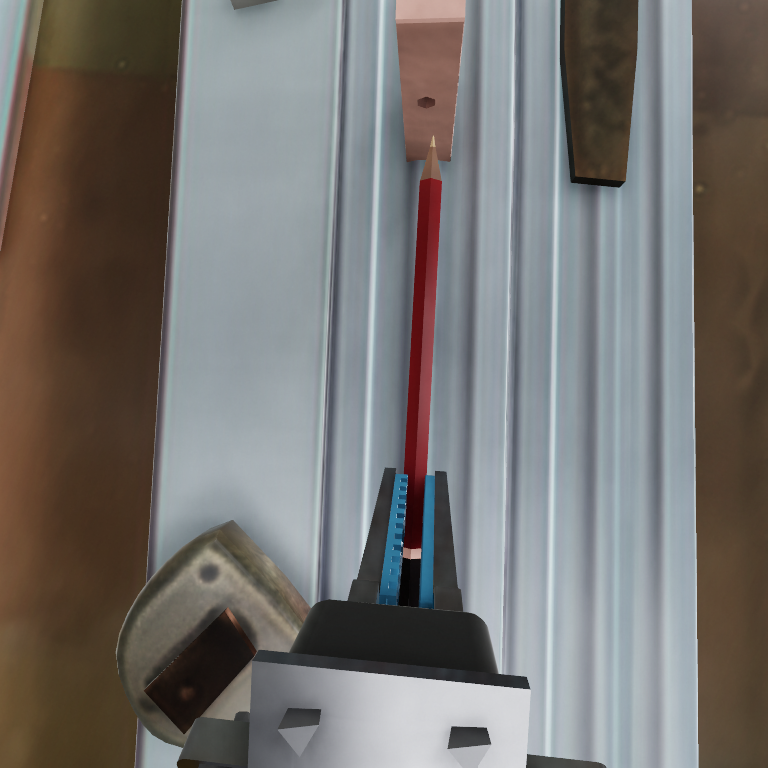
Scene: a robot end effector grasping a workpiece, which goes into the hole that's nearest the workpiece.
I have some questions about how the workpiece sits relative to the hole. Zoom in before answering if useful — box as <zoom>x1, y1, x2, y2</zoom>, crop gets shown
<zoom>380, 80, 530, 230</zoom>
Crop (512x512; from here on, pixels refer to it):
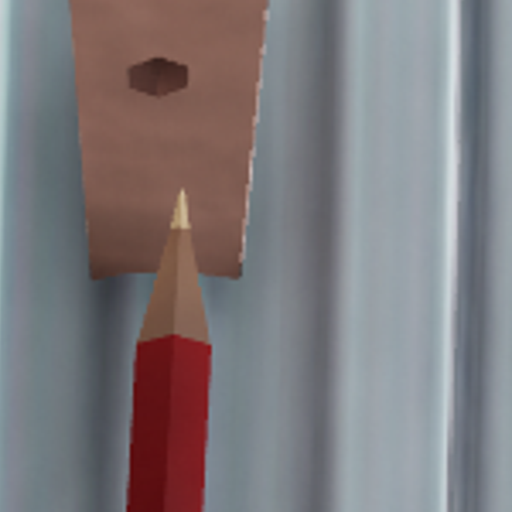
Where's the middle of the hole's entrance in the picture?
(158, 77)
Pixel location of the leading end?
(182, 191)
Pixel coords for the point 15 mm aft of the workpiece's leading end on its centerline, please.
(173, 344)
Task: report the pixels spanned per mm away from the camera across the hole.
6.2
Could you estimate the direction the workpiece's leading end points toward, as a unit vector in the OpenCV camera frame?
[0.06, -1.00, 0.06]
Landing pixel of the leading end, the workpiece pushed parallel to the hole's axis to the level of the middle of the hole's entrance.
(186, 64)
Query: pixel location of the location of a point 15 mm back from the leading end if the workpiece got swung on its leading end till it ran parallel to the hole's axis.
(176, 345)
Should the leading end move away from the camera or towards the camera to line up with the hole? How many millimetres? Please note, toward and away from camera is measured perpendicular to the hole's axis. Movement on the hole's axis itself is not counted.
1.9 mm away
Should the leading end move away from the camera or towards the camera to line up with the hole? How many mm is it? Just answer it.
1.9 mm away
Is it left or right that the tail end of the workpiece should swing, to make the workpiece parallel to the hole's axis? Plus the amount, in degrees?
1° right
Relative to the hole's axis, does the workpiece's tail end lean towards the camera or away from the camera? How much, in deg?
1° towards
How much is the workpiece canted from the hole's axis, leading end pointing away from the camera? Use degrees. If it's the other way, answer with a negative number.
1
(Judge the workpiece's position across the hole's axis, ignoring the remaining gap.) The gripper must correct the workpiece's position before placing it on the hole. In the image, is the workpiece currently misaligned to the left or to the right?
To the right
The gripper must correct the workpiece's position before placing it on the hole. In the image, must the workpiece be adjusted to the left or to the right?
To the left
